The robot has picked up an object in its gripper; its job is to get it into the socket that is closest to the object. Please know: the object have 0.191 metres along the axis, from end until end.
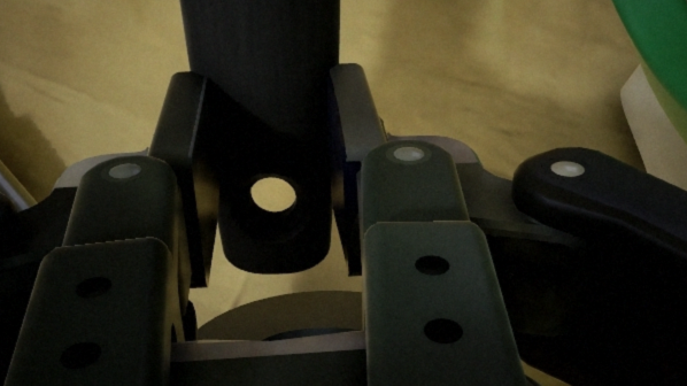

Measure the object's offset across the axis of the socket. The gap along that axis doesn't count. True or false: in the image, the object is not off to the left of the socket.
False
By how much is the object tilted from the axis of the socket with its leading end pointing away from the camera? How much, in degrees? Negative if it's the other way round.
5.5
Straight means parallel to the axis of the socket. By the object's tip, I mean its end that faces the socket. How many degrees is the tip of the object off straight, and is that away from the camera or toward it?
5.5°, away from the camera
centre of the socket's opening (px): (321,352)
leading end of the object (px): (277,262)
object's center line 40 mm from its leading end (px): (264,63)
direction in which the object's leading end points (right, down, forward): [0.03, 0.93, 0.38]
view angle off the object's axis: 61.9 degrees
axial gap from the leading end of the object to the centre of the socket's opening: 21 mm
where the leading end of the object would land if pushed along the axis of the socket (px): (282,356)
